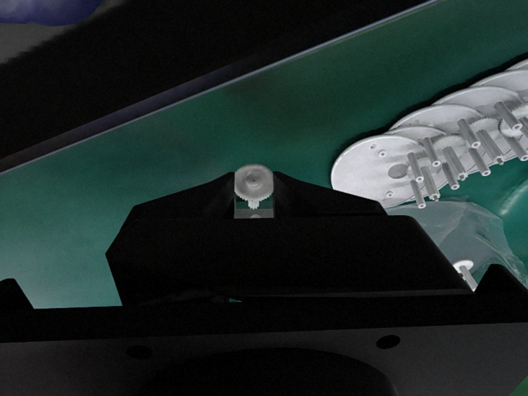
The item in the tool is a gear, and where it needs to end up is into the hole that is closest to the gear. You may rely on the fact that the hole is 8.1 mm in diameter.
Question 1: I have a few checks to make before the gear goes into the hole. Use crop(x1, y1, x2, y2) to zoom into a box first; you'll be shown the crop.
crop(200, 160, 300, 260)
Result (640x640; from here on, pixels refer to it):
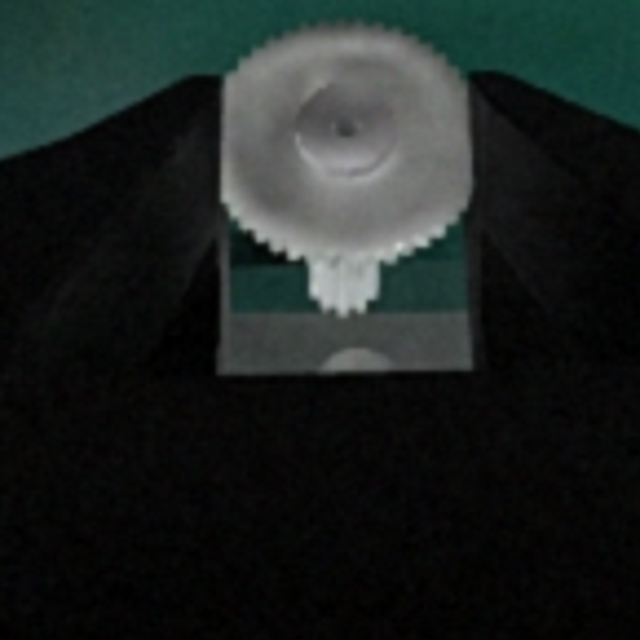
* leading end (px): (344, 285)
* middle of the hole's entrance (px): (357, 388)
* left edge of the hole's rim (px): (314, 396)
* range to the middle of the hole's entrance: 17.7 cm
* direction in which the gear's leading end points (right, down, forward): [-0.04, 0.46, 0.89]
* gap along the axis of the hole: 14.4 mm
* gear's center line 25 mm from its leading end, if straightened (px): (318, 142)
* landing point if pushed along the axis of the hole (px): (356, 352)

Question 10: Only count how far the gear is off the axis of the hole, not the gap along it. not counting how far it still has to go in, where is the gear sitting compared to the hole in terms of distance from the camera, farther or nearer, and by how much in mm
farther, 3.6 mm

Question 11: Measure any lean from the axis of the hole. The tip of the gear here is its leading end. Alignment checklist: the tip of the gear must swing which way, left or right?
right
